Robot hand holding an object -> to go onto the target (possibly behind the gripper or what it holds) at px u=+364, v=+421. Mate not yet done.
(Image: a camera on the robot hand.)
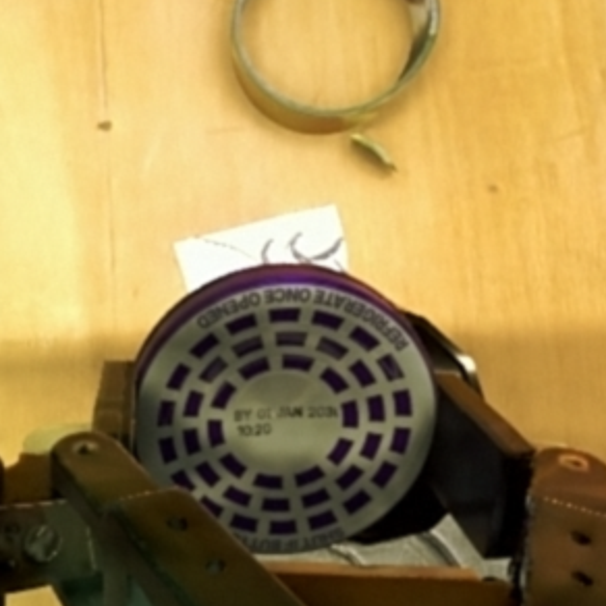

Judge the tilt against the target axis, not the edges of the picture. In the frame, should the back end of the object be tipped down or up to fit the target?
up
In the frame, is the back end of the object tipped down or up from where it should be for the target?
down
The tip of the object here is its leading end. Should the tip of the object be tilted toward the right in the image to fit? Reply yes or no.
yes
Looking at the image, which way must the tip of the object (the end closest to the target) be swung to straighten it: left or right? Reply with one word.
right
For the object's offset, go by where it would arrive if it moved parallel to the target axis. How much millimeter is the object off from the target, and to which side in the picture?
22.0 mm to the left
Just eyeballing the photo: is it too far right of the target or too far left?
It's too far left.
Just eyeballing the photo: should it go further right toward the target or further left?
It should go further right.
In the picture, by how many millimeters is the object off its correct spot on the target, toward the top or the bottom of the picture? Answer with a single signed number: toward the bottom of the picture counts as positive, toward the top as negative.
-4.3 mm
